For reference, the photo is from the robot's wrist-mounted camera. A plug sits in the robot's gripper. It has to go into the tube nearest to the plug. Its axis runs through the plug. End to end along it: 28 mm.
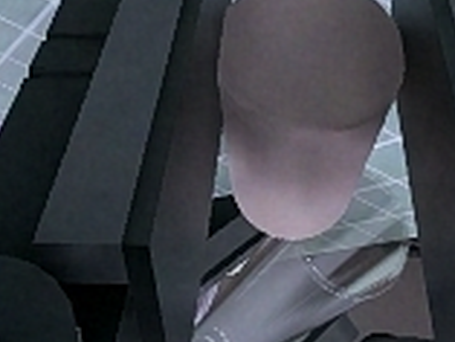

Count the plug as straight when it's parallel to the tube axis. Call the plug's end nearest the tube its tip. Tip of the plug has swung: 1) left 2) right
2

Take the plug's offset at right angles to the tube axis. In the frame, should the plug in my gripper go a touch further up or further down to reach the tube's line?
up

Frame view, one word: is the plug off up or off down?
down

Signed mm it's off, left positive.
15.3 mm

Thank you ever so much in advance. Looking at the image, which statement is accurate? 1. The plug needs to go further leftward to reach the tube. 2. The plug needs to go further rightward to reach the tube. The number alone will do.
2

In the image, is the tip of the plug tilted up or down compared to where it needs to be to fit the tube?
down
